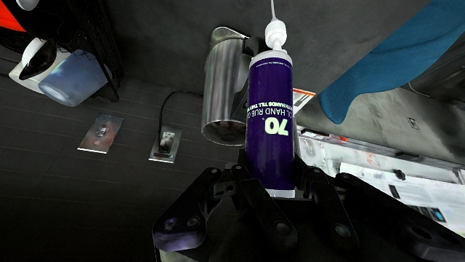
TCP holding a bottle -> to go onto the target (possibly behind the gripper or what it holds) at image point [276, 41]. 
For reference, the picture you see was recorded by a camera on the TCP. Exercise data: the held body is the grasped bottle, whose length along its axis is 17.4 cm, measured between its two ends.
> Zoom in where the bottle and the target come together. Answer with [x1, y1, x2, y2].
[190, 0, 330, 140]
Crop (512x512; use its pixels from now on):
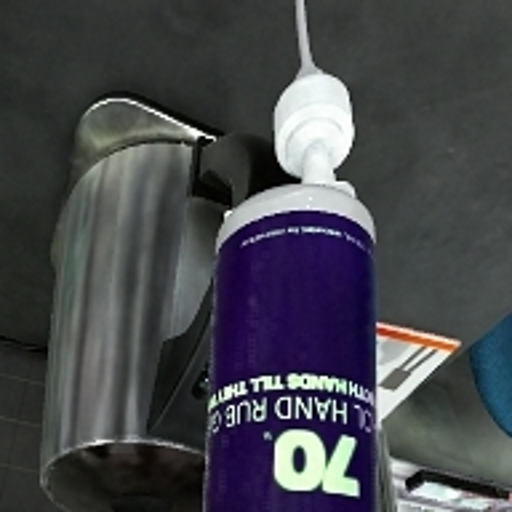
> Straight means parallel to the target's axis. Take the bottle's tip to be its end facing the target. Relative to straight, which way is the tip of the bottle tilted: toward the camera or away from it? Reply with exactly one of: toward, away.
toward
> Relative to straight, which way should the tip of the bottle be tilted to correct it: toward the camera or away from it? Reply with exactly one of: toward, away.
away
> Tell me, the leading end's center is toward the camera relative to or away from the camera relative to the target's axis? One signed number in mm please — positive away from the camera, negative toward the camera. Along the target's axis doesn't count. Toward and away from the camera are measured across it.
-4
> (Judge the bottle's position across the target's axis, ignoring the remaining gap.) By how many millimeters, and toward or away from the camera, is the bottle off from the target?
4 mm toward the camera.
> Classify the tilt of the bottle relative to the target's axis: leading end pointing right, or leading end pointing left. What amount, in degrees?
Right, 4°
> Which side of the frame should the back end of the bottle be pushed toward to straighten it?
Right
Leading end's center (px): (292, 233)
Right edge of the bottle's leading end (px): (368, 222)
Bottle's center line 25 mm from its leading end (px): (291, 304)
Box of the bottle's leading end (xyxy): [221, 179, 368, 275]
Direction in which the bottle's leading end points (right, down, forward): [0.07, -0.97, 0.24]
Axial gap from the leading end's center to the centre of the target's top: 44 mm
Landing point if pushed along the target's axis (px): (287, 148)
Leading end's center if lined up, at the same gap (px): (323, 238)
